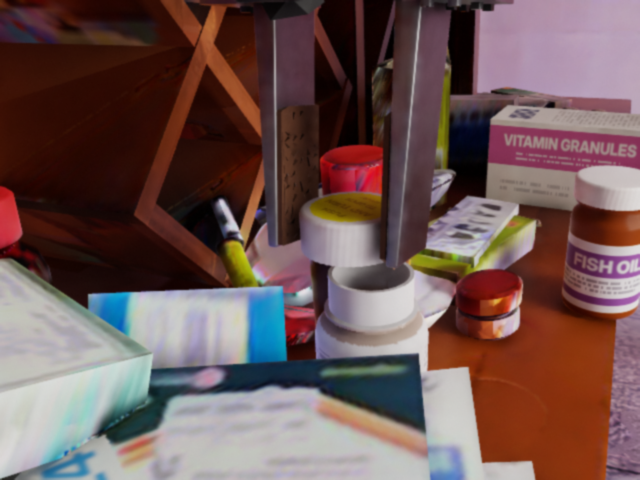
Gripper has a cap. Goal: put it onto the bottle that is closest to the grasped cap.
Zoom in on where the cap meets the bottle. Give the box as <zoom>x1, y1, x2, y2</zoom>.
<zoom>250, 140, 440, 330</zoom>
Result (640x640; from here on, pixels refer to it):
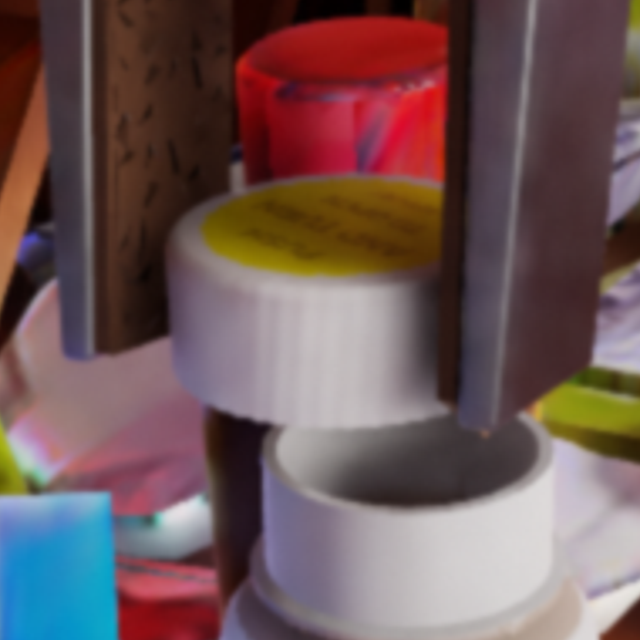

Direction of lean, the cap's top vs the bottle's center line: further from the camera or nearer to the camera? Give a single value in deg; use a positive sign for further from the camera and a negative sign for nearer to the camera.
+0.7

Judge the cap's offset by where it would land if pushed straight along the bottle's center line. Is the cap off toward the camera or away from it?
away

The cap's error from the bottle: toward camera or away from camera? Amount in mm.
Away from camera, 6.1 mm.
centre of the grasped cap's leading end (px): [345, 356]
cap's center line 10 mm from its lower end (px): [343, 269]
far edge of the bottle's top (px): [404, 386]
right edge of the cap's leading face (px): [520, 352]
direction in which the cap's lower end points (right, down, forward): [0.04, 0.92, 0.38]
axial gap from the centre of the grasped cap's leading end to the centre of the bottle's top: 7.9 mm
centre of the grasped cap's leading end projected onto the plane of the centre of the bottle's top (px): [346, 422]
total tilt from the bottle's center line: 0.8°
